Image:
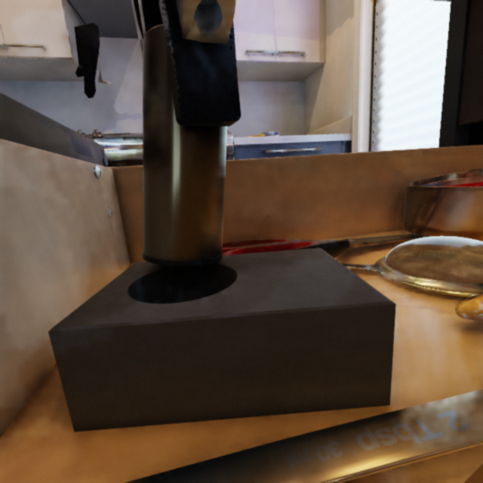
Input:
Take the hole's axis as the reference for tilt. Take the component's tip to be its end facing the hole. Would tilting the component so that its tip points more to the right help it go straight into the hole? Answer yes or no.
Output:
yes

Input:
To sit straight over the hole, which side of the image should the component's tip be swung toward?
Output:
Right

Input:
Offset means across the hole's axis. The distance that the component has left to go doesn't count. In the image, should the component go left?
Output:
Yes

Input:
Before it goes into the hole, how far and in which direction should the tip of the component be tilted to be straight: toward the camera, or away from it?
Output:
1.9° away from the camera

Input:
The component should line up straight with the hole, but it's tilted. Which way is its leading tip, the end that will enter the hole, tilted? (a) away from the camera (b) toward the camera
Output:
b

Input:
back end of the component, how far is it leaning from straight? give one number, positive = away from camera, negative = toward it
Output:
+1.9°

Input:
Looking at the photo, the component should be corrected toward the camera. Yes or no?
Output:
Yes
